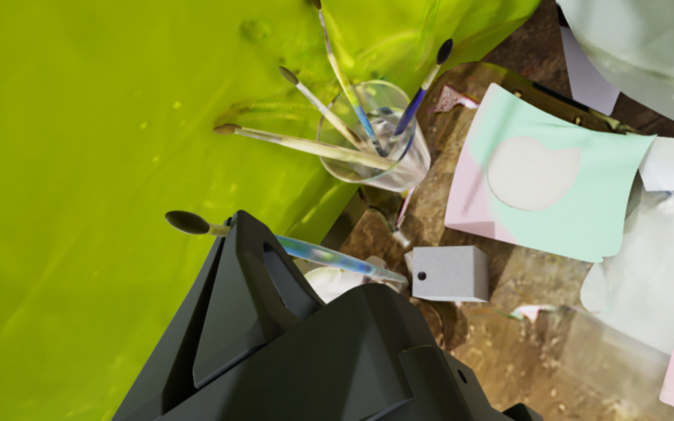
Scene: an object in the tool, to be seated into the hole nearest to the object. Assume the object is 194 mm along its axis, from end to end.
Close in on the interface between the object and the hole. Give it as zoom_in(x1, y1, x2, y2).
zoom_in(370, 230, 470, 330)
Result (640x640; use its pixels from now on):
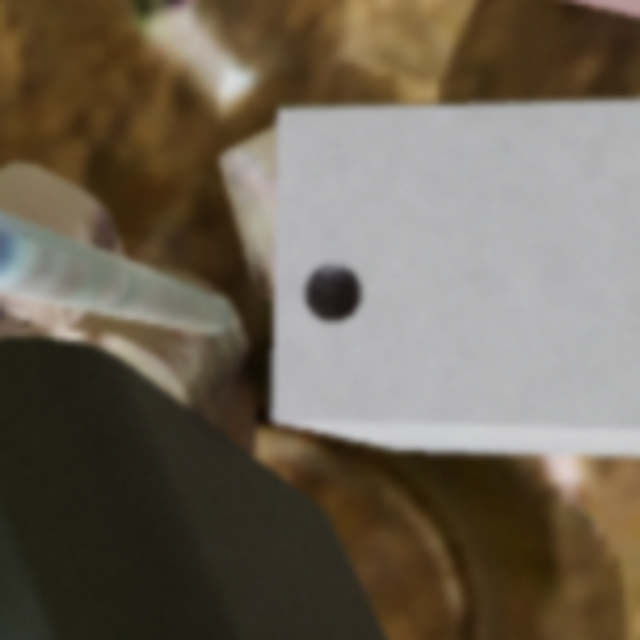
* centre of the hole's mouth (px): (332, 292)
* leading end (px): (214, 315)
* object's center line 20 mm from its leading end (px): (141, 295)
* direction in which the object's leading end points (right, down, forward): [0.44, 0.21, 0.87]
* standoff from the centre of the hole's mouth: 34 mm
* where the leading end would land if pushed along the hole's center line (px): (327, 349)
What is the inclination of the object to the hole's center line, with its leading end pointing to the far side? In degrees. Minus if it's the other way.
1
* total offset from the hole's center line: 6 mm
